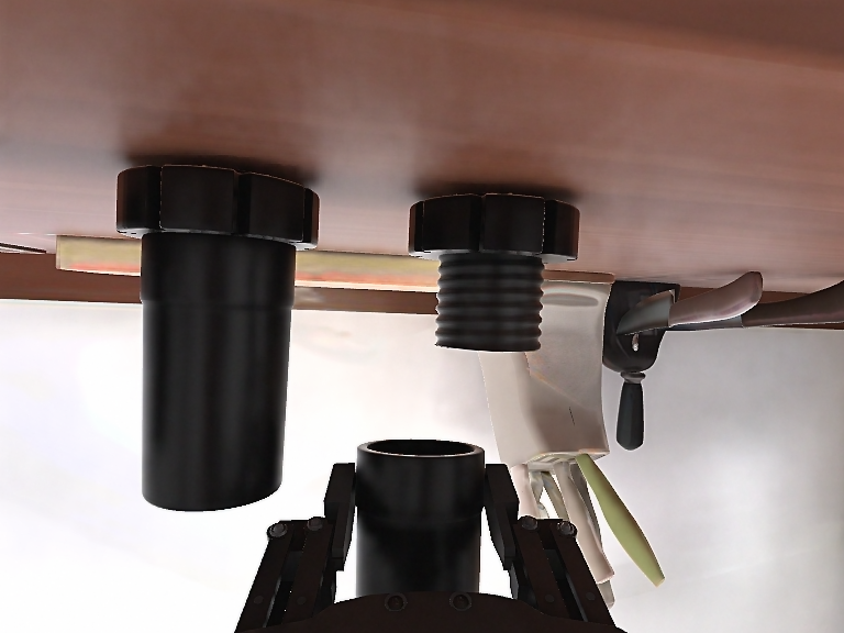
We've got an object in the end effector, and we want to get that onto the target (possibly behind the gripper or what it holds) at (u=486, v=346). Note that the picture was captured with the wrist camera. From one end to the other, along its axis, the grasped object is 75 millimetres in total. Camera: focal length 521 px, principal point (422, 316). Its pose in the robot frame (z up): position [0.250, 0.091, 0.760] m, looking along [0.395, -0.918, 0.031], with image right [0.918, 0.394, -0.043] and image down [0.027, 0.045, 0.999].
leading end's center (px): (420, 446)
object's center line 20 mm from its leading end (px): (419, 507)
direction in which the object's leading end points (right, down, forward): [0.02, -0.99, 0.10]
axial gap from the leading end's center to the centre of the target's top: 35 mm
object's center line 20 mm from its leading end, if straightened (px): (418, 505)
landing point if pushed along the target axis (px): (425, 344)
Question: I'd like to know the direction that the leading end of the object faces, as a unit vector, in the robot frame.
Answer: [0.04, -0.13, -0.99]
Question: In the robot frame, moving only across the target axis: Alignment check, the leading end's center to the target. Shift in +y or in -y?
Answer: +y
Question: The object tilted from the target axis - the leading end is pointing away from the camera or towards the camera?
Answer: away
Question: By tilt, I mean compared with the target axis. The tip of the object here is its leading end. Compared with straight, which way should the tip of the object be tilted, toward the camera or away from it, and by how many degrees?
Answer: Toward the camera, 8°
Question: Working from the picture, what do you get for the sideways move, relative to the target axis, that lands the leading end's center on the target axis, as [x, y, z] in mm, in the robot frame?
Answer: [19.0, 8.3, 0.0]
